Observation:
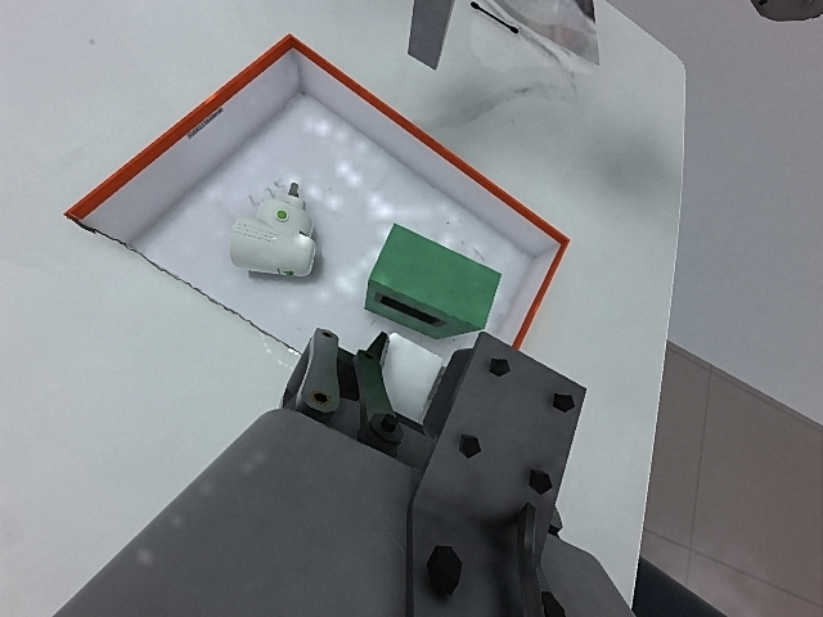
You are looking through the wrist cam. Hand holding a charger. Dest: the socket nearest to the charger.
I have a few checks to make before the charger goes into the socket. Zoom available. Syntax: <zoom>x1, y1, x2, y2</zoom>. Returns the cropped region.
<zoom>330, 230, 520, 420</zoom>
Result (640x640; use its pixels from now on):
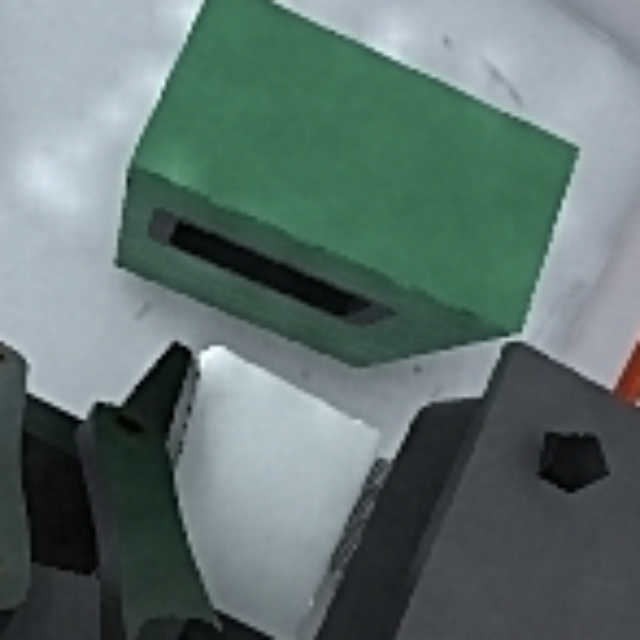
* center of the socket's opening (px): (266, 272)
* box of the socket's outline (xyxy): [167, 219, 374, 318]
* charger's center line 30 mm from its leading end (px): (227, 521)
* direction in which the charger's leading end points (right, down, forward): [0.44, -0.85, 0.29]
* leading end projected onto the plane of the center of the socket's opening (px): (322, 309)
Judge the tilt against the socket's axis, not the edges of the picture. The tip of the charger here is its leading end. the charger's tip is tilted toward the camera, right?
no
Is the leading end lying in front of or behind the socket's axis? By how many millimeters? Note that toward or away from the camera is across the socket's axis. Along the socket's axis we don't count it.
Can't tell exactly from this view: somewhere between 0.0 mm and 16.0 mm behind. I'd look again from closer, or from another side.
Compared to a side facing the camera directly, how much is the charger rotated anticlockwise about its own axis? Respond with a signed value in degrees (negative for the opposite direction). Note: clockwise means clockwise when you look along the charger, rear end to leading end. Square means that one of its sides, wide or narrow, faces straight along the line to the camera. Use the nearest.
-12
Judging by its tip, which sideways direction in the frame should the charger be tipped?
Left
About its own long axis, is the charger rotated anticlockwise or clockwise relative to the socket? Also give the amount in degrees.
clockwise, 1 degree
